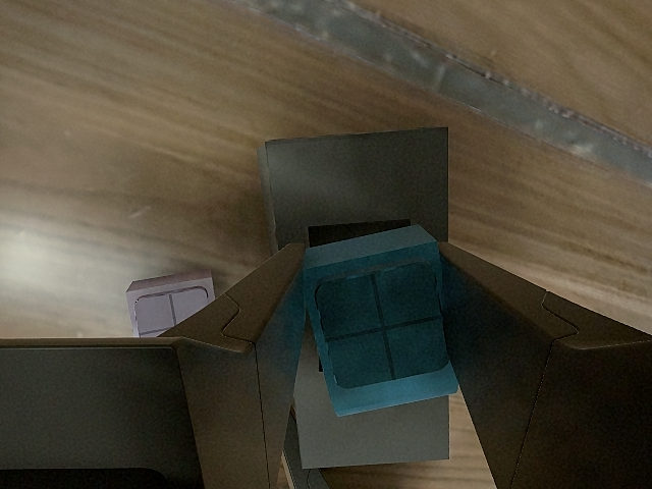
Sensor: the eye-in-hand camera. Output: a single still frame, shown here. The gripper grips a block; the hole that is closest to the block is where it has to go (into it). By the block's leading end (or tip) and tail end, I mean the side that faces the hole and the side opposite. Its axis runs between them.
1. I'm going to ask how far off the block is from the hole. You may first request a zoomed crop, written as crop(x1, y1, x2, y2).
crop(230, 170, 540, 480)
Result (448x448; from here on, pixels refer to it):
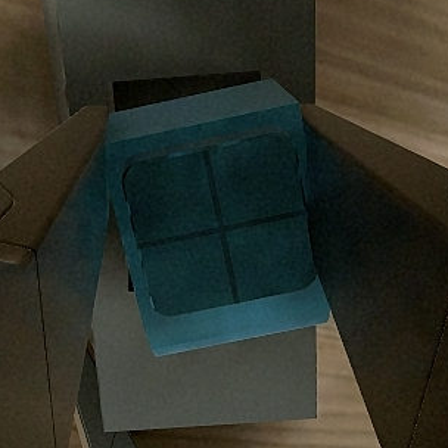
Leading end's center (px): [212, 214]
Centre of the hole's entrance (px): [196, 186]
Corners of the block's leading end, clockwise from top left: [103, 114], [272, 77], [312, 306], [158, 337]
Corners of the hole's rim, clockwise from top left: [108, 82], [272, 69], [277, 281], [127, 291]
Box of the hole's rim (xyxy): [108, 69, 277, 291]
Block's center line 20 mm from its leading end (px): [227, 264]
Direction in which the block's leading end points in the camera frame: [-0.01, -0.24, 0.97]
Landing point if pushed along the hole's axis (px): [201, 172]
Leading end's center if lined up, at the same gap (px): [206, 229]

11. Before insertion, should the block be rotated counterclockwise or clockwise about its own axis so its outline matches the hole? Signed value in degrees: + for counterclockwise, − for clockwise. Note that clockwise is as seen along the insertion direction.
-8

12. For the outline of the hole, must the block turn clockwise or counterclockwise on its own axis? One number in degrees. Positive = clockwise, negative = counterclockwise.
8

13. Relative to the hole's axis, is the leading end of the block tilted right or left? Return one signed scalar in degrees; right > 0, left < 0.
-1

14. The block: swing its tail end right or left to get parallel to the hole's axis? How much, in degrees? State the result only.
Left, 1°

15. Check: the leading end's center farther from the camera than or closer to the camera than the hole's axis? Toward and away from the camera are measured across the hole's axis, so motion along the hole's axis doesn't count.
Closer

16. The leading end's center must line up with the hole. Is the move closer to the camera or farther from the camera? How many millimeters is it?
Farther, 2.9 mm

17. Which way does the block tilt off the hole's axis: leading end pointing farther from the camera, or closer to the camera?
Farther

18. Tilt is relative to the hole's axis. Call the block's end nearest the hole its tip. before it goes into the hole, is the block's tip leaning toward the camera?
no

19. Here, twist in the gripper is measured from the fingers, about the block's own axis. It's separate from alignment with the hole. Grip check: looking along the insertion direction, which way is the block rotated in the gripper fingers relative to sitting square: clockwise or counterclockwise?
Counterclockwise

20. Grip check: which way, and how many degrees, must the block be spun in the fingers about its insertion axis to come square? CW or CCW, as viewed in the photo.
CW 12°
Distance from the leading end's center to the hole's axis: 3.5 mm
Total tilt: 2°
